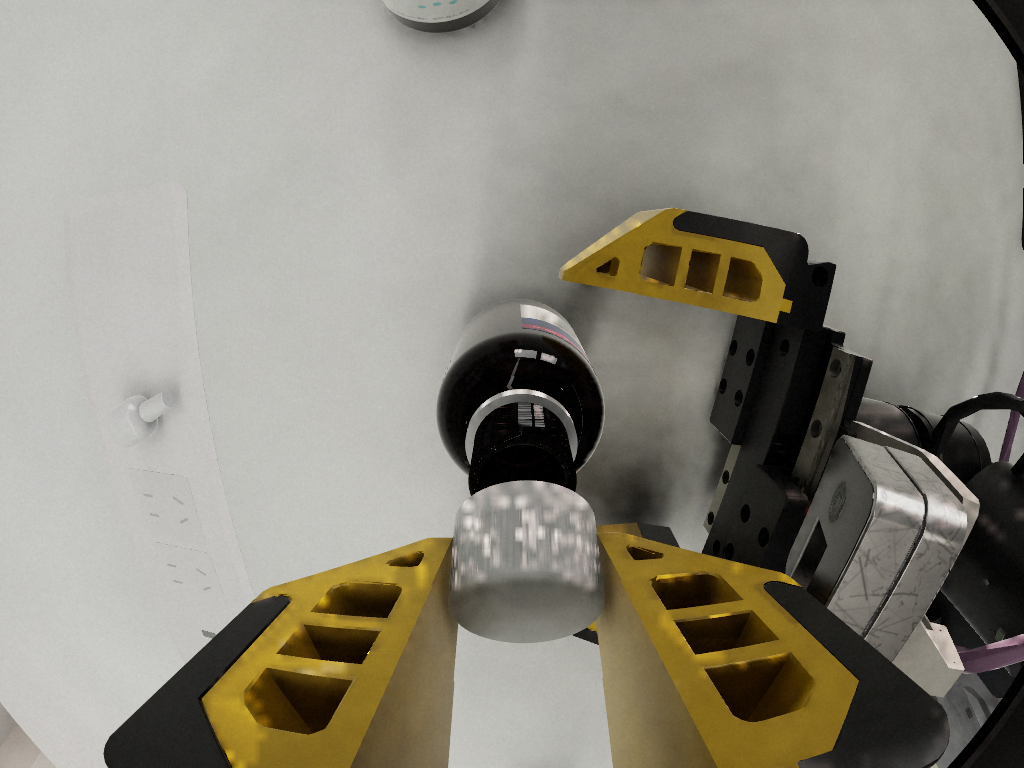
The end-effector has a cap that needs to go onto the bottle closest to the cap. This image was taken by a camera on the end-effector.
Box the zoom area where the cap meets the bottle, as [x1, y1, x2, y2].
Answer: [420, 390, 700, 670]
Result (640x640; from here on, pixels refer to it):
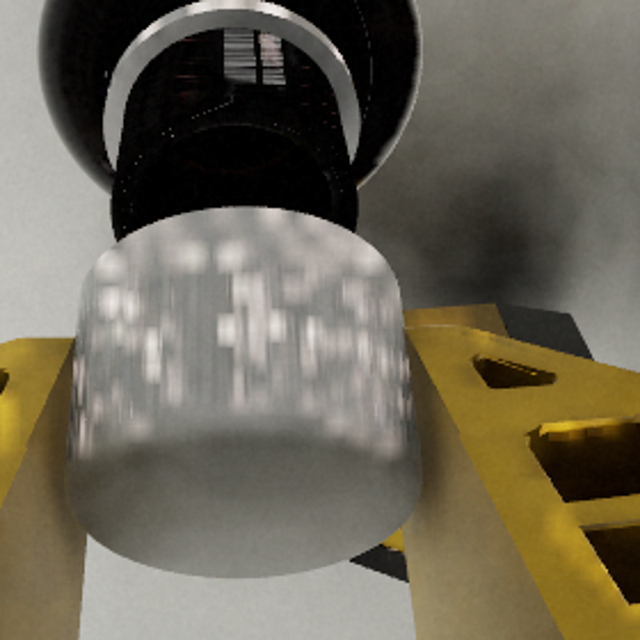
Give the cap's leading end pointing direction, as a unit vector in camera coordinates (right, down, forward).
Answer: [0.00, -0.60, 0.80]
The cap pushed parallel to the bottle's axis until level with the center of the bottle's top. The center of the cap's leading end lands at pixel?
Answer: (237, 238)
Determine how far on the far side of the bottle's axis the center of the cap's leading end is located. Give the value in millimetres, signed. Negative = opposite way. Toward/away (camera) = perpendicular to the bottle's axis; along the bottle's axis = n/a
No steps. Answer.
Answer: +2.8
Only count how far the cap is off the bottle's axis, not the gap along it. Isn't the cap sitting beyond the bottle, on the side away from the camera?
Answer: Yes
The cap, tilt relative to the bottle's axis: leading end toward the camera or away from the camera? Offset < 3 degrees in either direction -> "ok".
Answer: Toward
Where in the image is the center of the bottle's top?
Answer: (234, 213)
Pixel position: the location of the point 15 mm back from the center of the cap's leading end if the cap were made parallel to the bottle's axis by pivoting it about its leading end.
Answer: (243, 425)
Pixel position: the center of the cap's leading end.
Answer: (239, 311)
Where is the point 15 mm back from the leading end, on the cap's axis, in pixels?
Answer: (242, 463)
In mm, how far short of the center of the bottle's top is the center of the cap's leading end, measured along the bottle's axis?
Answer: 12.1 mm
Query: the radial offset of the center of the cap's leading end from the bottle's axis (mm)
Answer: 2.8 mm
